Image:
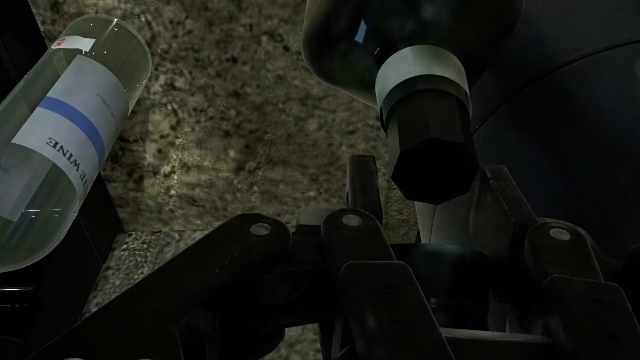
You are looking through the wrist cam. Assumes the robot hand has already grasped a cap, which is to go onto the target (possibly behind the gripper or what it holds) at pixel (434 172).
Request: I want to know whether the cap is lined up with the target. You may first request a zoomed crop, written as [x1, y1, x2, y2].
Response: [280, 50, 580, 350]
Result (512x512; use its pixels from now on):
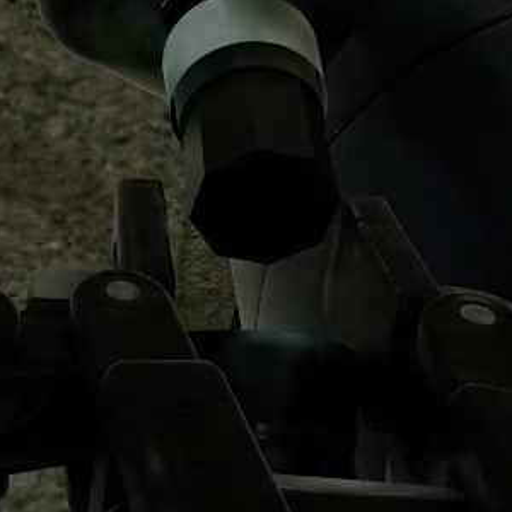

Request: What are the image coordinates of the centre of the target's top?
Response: [263, 209]

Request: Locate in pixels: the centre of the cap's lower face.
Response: [250, 351]

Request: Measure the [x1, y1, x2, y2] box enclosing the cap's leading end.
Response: [147, 329, 355, 370]

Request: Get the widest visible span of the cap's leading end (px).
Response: 208 px

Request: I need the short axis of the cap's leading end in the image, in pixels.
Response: 40 px

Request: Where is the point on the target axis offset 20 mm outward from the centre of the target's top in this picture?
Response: [276, 289]

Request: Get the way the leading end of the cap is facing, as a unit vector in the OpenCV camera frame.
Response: [0.08, -0.95, 0.30]

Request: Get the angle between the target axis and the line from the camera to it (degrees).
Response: 39.3°

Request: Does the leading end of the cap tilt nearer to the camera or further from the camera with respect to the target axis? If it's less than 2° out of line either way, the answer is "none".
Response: nearer

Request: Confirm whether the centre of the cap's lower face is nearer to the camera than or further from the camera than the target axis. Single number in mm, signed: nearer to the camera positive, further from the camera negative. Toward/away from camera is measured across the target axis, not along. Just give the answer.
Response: -1.8

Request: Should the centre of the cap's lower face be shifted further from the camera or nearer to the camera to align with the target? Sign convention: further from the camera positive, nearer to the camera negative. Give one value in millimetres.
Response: -1.8

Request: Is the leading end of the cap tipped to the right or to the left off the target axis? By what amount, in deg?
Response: right, 8.8°

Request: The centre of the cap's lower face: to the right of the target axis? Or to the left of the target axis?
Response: left

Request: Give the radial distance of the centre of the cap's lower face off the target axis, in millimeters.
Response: 5.5 mm
